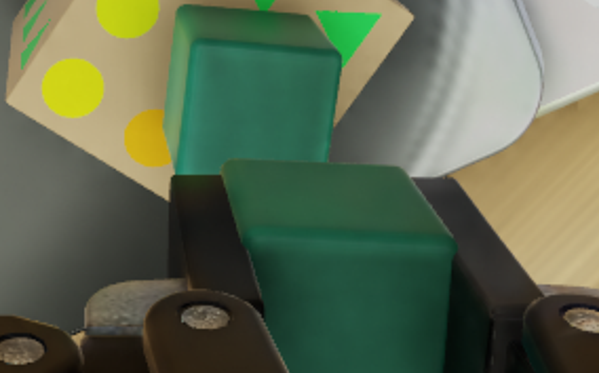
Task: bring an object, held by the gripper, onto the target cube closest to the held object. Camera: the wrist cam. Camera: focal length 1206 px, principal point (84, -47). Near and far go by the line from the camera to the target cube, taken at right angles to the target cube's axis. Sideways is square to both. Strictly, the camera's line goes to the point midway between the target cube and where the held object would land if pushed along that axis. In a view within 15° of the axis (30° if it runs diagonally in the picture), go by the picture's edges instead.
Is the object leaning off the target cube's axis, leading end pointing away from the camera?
yes
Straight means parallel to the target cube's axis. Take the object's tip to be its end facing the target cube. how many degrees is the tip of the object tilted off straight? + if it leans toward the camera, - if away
-1.9°
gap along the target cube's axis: 34.8 mm
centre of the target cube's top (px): (259, 120)
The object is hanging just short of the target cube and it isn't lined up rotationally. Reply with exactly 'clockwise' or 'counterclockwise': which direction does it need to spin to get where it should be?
clockwise
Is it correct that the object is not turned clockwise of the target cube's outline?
Yes
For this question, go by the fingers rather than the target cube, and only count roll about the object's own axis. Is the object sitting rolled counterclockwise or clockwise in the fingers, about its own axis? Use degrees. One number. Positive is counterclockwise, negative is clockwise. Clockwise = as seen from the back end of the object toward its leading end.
-2.1
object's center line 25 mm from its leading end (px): (344, 335)
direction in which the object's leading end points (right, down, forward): [0.00, -0.19, 0.98]
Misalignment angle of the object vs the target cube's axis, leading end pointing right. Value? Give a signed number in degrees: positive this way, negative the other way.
0.8
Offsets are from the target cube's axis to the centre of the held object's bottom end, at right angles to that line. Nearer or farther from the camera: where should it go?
nearer
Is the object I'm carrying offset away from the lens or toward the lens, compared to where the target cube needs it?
It's offset away from the lens.
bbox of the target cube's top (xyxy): [175, 41, 345, 197]
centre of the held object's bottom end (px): (305, 244)
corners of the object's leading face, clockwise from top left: (220, 153), (406, 161), (388, 333), (207, 325)
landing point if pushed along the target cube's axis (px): (261, 151)
